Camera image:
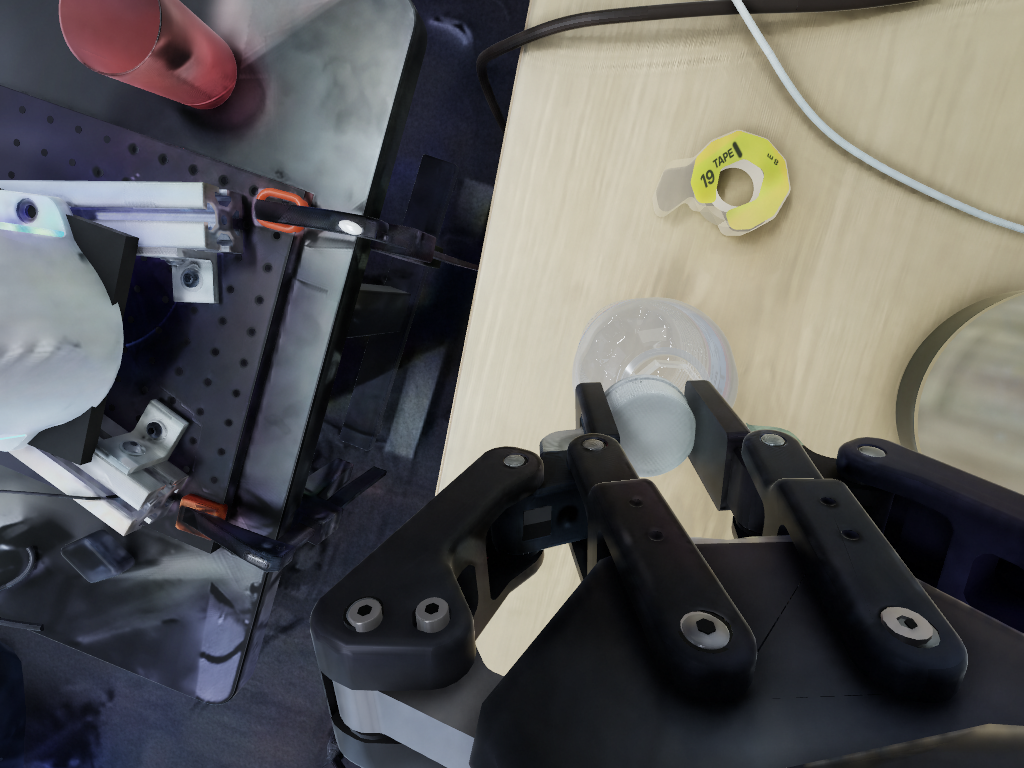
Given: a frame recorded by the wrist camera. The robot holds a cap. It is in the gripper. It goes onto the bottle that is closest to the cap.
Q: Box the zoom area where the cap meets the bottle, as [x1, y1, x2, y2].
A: [540, 280, 760, 500]
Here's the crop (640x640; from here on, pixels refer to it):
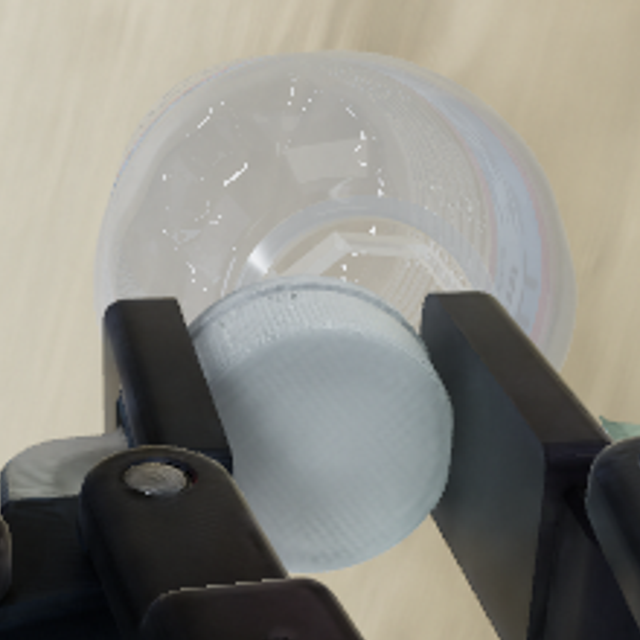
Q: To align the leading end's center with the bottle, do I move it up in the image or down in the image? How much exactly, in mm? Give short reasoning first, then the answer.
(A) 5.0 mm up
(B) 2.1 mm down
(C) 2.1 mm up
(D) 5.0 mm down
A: Leading end at [293, 402], bottle at [375, 342]
Gap along the axis ≈ 9.3 mm
Pushed straight on, it lands at [285, 385]
Its miss has a component of 45.1 px down in the image
Scale that way ≈ 8.96 px/mm
Offset = 45.1 / 8.96 = 5.0 mm
Answer: A
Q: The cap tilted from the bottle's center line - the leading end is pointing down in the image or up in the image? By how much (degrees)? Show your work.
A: Leading end at [293, 402]
10 mm back along its center line: [312, 445]
If it were straight, that would be at [301, 423]
The difference has a component of 22.8 px down in the image
At about 9.88 px/mm, that's 22.8 / 9.88 = 2.3 mm
Its rear end leans asin(2.3 / 10) = 13° that way, so its leading end points up in the image
Answer: Up, 13 degrees
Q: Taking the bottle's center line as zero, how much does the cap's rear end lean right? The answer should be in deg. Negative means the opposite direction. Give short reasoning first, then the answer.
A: Leading end at [293, 402]
10 mm back along its center line: [312, 445]
If it were straight, that would be at [301, 423]
The difference has a component of 11.5 px right
At about 10.34 px/mm, that's 11.5 / 10.34 = 1.1 mm
Its rear end leans asin(1.1 / 10) = 6° that way, so its leading end points left
Answer: 6
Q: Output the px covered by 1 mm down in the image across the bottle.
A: 9.0
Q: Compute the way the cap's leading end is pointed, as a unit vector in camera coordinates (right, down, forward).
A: [0.02, -0.37, 0.93]
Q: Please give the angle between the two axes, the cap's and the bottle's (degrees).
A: 15 degrees
